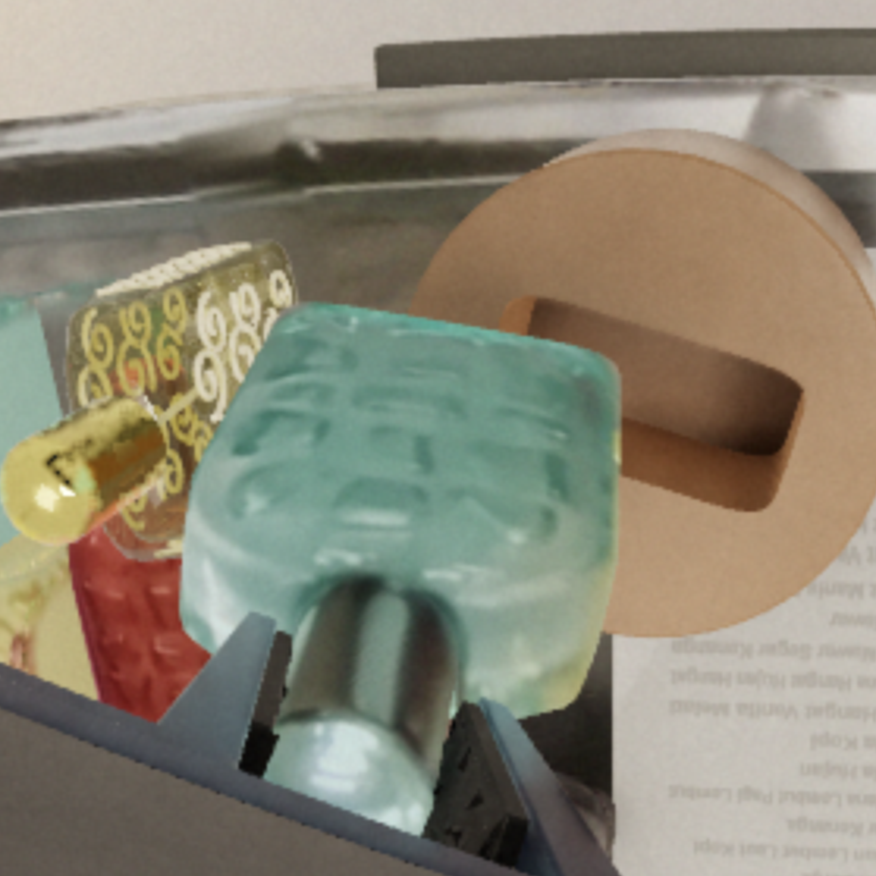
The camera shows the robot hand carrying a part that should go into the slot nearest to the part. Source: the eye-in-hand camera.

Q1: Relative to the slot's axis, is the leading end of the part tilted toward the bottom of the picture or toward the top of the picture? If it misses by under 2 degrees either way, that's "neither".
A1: up
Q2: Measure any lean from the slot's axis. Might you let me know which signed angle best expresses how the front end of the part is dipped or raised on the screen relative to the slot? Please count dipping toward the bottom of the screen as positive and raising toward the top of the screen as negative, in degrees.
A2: -10°
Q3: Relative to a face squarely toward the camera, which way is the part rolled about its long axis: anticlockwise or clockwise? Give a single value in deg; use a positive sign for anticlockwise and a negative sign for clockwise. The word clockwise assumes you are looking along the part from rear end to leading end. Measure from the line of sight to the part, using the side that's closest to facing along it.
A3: 5
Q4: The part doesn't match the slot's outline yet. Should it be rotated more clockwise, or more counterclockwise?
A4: It should be rotated more clockwise.
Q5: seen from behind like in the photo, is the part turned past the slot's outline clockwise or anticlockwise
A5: anticlockwise
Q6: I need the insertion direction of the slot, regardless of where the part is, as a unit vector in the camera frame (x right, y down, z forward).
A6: [0.33, -0.32, 0.89]
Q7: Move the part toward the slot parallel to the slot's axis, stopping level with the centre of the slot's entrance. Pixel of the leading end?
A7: [499, 338]
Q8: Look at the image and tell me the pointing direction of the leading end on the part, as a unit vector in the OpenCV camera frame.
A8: [0.17, -0.49, 0.86]
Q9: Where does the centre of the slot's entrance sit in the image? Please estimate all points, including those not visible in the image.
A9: [639, 404]
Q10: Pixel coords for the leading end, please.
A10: [441, 392]
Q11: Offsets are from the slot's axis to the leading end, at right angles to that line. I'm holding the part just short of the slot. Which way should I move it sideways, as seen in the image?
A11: Right.
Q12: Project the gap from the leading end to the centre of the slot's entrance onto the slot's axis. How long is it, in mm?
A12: 44 mm
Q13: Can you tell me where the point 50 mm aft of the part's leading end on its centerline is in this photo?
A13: [403, 539]
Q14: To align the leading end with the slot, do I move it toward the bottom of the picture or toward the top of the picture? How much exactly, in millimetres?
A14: down, 11 mm
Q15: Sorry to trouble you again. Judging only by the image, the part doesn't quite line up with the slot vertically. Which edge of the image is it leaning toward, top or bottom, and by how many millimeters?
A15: Top, 11 mm
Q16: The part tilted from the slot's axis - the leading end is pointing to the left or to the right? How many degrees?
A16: left, 9 degrees
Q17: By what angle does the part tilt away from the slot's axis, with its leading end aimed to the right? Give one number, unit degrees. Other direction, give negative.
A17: -9
